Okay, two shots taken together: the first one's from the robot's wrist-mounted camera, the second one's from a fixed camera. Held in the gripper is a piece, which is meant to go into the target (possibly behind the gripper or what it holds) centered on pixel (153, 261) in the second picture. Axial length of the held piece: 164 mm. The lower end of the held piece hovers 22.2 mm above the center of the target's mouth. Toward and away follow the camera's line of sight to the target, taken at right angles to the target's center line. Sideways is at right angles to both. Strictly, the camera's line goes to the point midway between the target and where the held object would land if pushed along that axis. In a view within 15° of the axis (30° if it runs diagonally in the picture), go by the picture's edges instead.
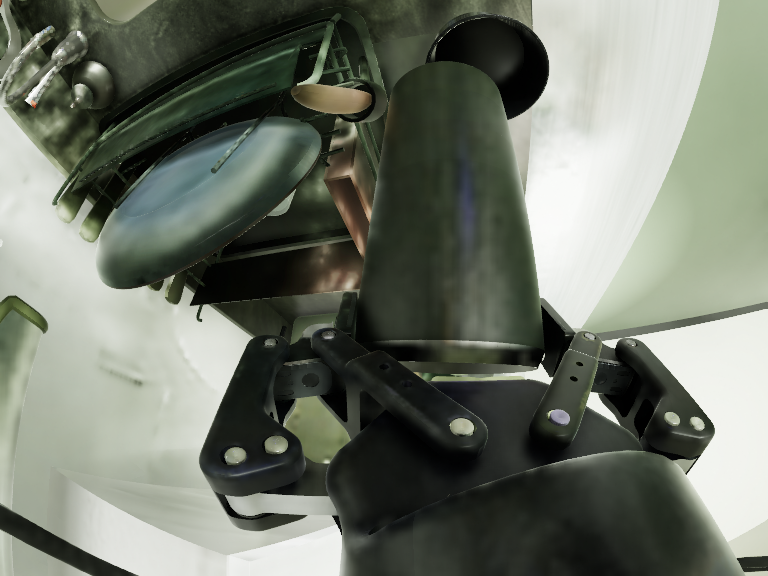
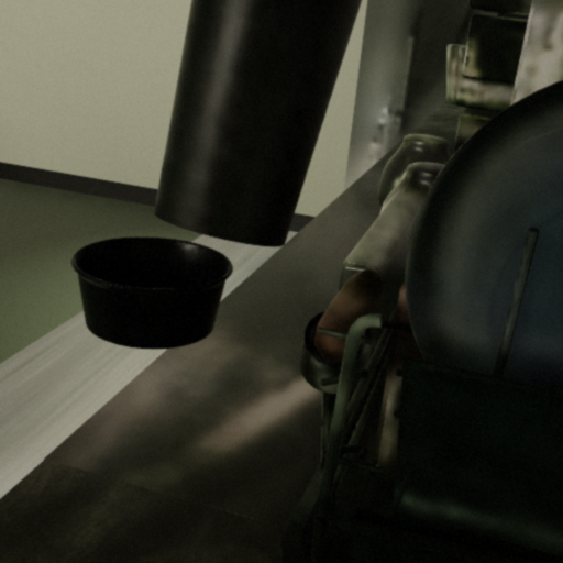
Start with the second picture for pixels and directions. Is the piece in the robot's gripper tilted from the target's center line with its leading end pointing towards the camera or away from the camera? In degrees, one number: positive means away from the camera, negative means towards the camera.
-9

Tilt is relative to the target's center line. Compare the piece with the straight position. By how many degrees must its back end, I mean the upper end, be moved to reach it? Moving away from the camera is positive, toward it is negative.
-9°

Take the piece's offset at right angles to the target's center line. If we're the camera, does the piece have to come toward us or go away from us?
away from us
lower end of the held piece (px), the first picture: x=445, y=104
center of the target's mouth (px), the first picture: x=489, y=73
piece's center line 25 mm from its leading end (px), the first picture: x=447, y=132
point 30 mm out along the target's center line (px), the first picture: x=499, y=93
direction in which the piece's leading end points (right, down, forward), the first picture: [0.06, -0.95, 0.30]
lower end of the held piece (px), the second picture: x=219, y=228
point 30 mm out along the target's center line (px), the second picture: x=155, y=207
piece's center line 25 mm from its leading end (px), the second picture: x=230, y=182
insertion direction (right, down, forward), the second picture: [-0.09, 0.93, 0.35]
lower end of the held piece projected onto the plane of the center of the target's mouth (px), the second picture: x=217, y=267
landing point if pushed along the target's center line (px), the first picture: x=442, y=89
